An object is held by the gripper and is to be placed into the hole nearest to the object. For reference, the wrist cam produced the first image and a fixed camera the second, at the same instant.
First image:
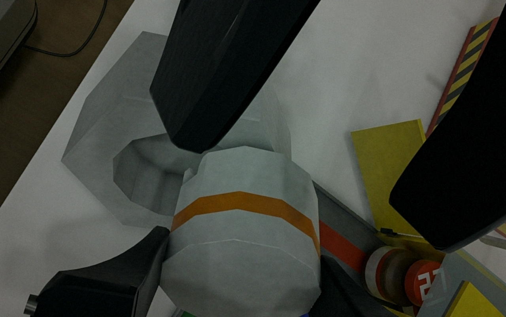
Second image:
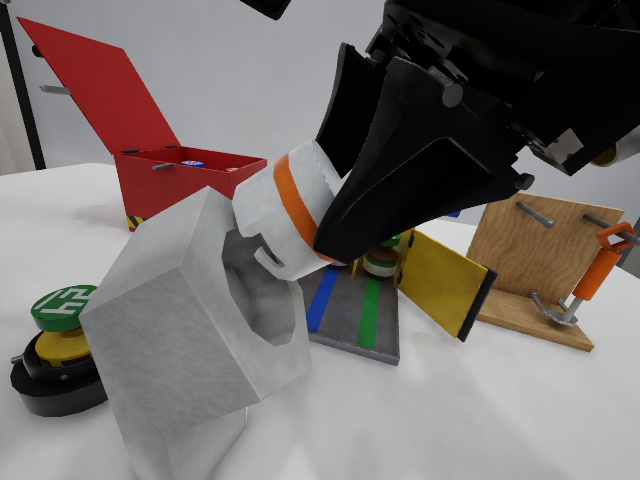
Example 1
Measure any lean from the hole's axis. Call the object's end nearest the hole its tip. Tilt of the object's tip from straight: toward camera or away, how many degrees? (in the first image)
Away, 5°

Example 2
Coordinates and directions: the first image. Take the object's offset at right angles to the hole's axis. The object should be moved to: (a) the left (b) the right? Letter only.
a

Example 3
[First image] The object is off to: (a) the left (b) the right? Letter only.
b

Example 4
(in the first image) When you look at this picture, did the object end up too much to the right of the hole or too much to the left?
right

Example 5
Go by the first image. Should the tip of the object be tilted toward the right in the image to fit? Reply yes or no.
no

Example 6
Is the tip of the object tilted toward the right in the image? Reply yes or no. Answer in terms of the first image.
yes
